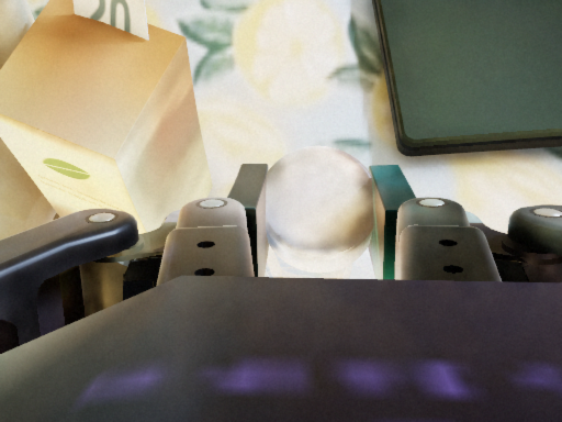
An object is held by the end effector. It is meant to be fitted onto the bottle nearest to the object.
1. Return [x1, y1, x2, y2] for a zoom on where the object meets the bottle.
[210, 140, 410, 340]
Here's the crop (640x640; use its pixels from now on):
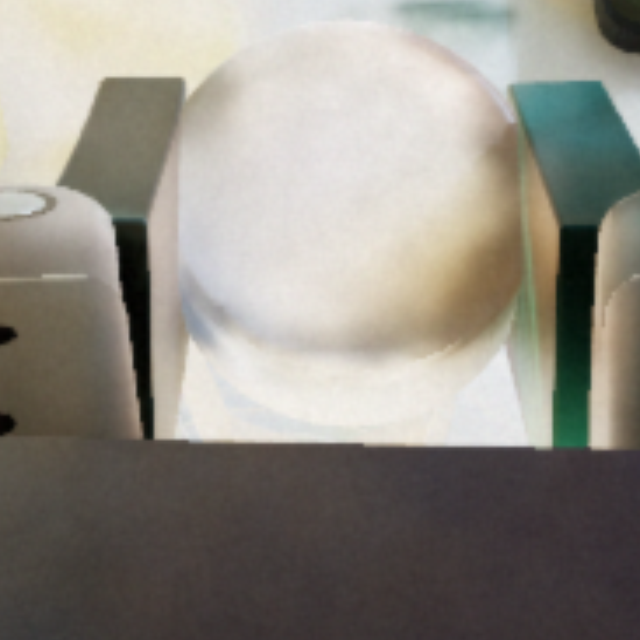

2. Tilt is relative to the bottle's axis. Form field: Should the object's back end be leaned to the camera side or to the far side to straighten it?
The back end should be leaned 4.5° to the far side.

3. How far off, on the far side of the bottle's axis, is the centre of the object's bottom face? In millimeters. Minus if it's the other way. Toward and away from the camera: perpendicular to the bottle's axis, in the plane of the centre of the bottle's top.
5.1

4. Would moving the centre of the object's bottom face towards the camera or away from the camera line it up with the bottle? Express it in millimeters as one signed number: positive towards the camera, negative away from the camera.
5.1

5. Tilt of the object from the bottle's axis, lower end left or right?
Right

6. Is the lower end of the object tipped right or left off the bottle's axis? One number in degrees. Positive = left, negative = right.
-2.4
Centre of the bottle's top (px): [320, 329]
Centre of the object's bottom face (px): [346, 256]
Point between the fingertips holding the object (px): [346, 214]
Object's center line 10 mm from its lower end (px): [348, 210]
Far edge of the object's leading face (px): [370, 93]
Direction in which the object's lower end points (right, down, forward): [0.04, 0.36, 0.93]
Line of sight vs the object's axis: 20.1°
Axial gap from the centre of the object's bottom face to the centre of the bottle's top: 3.2 mm
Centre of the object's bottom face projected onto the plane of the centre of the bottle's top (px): [343, 273]
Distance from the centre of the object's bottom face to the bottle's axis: 5.2 mm
